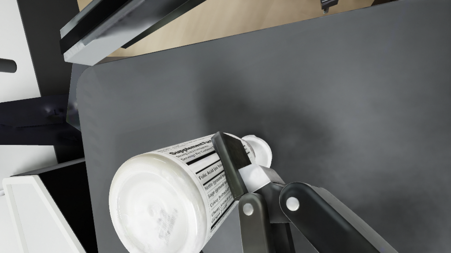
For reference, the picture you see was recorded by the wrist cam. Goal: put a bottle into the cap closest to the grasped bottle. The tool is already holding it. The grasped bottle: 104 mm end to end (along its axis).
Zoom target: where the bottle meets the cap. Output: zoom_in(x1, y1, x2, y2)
zoom_in(100, 33, 320, 253)
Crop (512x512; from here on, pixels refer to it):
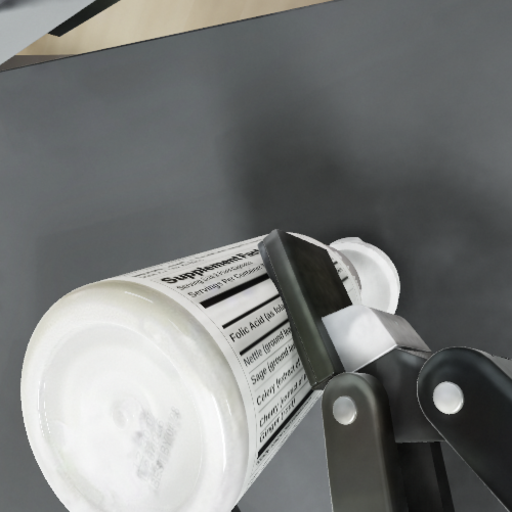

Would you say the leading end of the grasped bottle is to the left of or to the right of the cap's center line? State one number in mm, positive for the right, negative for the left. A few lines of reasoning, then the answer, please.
Leading end at [316, 289], cap at [348, 290]
Gap along the axis ≈ 25.7 mm
Pushed straight in, it lands at [336, 274]
Its miss has a component of 12.8 px to the left
Scale that way ≈ 2.31 px/mm
Offset = 12.8 / 2.31 = 5.5 mm
Answer: -5.5

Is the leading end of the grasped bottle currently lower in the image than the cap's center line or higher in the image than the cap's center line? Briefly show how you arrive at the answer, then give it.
Leading end at [316, 289], cap at [348, 290]
Gap along the axis ≈ 25.7 mm
Pushed straight in, it lands at [336, 274]
Its miss has a component of 15.4 px toward the top of the picture
Scale that way ≈ 2.31 px/mm
Offset = 15.4 / 2.31 = 6.7 mm
Answer: higher

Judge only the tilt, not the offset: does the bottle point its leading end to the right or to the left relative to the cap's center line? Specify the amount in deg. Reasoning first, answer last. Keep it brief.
Leading end at [316, 289]
50 mm back along its center line: [254, 330]
If it were straight, that would be at [256, 335]
The difference has a component of 2.3 px to the left
At about 3.27 px/mm, that's 2.3 / 3.27 = 0.7 mm
Its tail end leans asin(0.7 / 50) = 1° that way, so its leading end points to the right
Answer: right, 1°

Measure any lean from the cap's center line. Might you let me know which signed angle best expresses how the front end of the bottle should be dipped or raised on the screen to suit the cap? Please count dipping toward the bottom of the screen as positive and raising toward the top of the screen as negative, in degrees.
-2°

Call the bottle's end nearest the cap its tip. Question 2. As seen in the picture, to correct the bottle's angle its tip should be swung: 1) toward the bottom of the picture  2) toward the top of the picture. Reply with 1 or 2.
2

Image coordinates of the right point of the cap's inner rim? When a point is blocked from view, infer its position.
[391, 295]

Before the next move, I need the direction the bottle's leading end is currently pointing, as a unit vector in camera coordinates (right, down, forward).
[0.39, -0.09, 0.92]
